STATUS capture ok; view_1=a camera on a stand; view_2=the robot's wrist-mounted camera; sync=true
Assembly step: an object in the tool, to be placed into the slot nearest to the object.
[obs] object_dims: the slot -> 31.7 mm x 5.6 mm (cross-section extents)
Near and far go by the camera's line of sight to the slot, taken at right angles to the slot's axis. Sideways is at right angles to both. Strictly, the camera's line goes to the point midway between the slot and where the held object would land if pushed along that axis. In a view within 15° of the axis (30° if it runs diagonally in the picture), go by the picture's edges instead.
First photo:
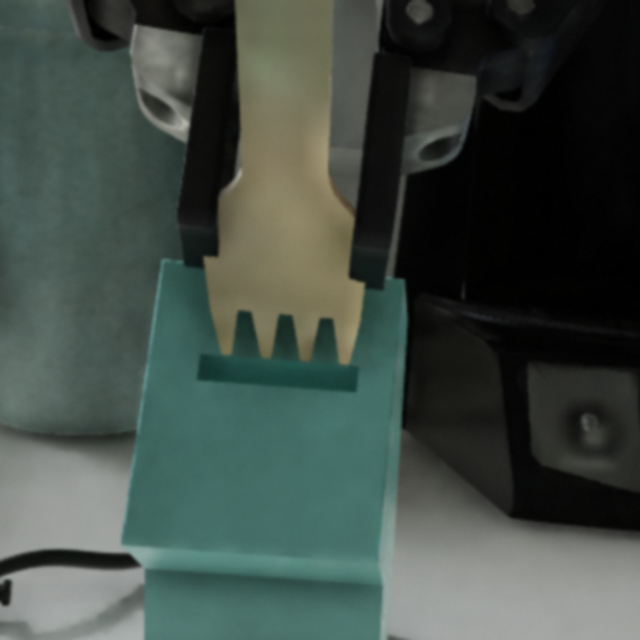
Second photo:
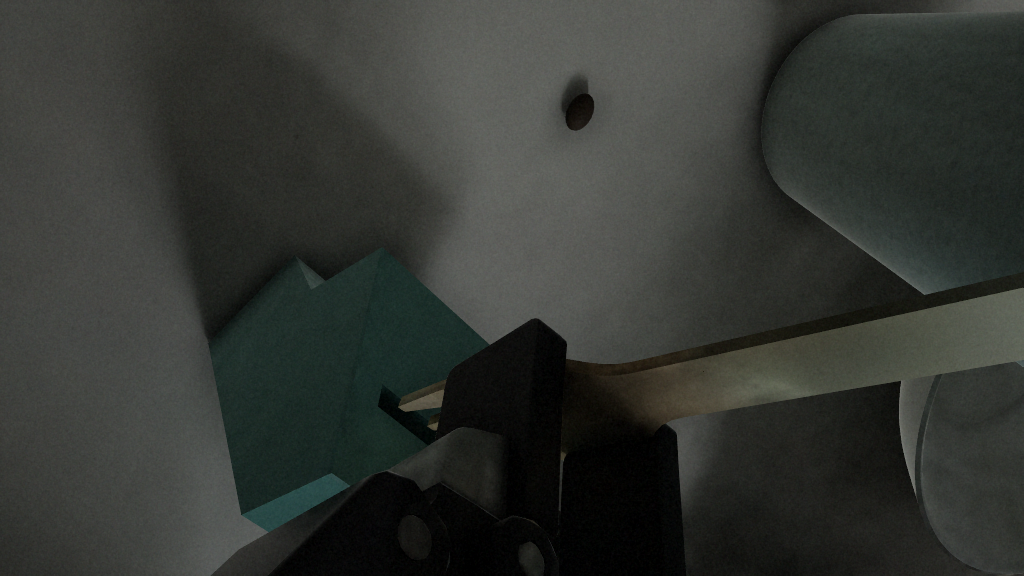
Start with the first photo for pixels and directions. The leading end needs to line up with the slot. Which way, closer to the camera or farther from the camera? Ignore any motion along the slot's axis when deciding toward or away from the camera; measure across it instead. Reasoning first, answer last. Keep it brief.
The first photo: leading end at (286, 355), slot at (278, 373)
The second photo: leading end at (445, 432), slot at (434, 437)
Let g be the gap along the axis, d the offset away from the first photo's camera, and s the offset to the right in the first photo
s ≈ 2.6 mm
In the first photo it looks 2.8 mm out along the axis: 0.35 g + 0.94 d - 0.01 s = 2.8
In the second photo it looks 2.5 mm out along the axis: 0.82 g - 0.23 d - 0.53 s = 2.5
Solving: g = 5.0 mm, d = 1.1 mm
Answer: closer
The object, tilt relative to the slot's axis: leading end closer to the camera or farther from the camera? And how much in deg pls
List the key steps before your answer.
Leading end at (286, 355)
50 mm back along its center line: (285, 173)
If it were straight, that would be at (251, 247)
The difference has a component of 68.9 px farther from the camera
At about 5.57 px/mm, that's 68.9 / 5.57 = 12.4 mm
Its rear end leans asin(12.4 / 50) = 14° that way, so its leading end points closer to the camera
Answer: 14 degrees closer
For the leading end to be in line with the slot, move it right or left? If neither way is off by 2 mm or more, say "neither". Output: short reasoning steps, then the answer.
Leading end at (286, 355), slot at (278, 373)
Gap along the axis ≈ 5.0 mm
Pushed straight in, it lands at (289, 364)
Its miss has a component of 13.0 px right
Scale that way ≈ 5.06 px/mm
Offset = 13.0 / 5.06 = 2.6 mm
Answer: left
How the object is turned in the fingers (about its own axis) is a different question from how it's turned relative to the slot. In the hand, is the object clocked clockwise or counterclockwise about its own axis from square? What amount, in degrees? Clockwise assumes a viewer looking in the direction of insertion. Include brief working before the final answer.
Across its leading end, its midline runs from (221, 350) to (350, 360)
Square in the fingers, that would run from (221, 348) to (350, 361)
So it's rolled about 1° counterclockwise
Answer: 1 degree counterclockwise
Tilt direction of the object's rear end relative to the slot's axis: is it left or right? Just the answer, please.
right
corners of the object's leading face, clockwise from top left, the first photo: (222, 345), (350, 356), (349, 365), (220, 354)
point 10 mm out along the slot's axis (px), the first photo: (272, 355)
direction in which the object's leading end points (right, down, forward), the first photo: [-0.16, 0.54, 0.83]
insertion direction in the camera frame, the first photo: [-0.07, 0.27, 0.96]
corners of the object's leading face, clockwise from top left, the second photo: (400, 396), (491, 456), (488, 466), (396, 406)
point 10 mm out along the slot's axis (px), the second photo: (472, 420)
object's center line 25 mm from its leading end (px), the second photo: (535, 414)
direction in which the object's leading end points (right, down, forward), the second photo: [-0.69, 0.23, 0.69]
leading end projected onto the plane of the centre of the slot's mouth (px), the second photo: (426, 441)
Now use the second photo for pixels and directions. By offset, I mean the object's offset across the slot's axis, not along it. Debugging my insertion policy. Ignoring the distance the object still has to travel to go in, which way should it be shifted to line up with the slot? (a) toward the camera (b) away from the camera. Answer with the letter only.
b
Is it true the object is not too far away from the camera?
Yes
